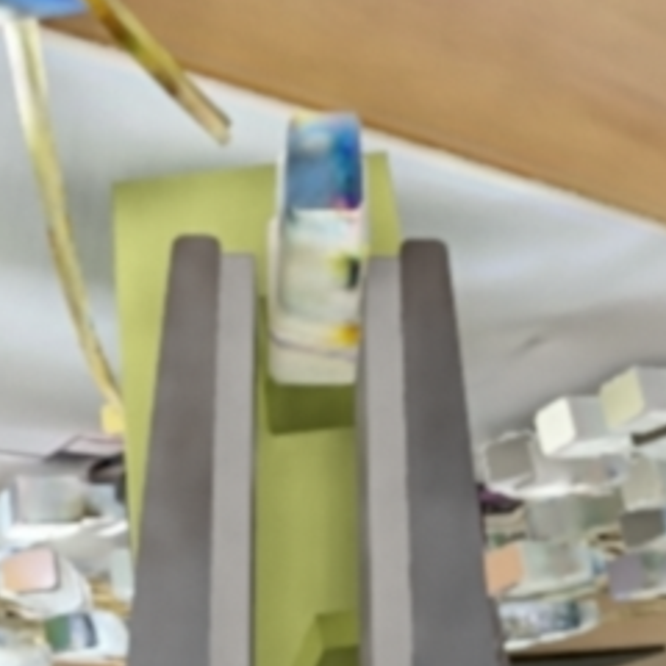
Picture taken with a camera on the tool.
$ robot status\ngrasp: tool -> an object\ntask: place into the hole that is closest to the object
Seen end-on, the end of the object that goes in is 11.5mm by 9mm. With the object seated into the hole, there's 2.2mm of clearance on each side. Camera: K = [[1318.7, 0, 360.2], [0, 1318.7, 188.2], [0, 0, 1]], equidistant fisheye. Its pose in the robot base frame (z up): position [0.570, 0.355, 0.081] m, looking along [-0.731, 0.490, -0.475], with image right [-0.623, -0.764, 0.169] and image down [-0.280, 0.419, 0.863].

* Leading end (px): (313, 334)
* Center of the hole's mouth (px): (316, 358)
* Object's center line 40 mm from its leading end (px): (330, 88)
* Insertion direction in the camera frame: [0.01, 0.48, 0.88]
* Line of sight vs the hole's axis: 21°
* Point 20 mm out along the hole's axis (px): (308, 278)
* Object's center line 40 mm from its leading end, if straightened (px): (292, 124)
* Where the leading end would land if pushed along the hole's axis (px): (315, 358)
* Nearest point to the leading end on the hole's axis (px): (314, 333)
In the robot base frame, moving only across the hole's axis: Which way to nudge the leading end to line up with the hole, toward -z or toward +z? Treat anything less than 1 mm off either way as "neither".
neither
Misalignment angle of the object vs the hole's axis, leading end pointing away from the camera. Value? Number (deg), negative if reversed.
-4
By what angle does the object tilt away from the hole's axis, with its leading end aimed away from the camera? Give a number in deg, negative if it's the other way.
-4
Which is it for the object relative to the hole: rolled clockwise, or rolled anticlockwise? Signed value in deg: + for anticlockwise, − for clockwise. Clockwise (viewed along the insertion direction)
-5
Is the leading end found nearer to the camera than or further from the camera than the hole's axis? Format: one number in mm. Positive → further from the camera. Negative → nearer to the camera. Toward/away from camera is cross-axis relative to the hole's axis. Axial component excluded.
0.0
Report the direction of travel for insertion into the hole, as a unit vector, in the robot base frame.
[-0.78, 0.63, 0.00]
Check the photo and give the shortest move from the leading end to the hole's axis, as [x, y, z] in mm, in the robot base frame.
[-0.1, -0.1, 0.0]
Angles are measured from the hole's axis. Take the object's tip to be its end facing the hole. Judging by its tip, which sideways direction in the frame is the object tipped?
Left
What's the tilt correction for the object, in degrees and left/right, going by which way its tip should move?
4° right
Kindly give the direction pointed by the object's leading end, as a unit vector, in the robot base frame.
[-0.72, 0.69, 0.07]
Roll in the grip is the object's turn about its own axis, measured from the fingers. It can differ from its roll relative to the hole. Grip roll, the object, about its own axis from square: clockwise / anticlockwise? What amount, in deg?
Anticlockwise, 1°
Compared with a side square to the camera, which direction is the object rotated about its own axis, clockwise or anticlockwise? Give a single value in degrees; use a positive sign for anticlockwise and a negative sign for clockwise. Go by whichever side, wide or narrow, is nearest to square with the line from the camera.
+5
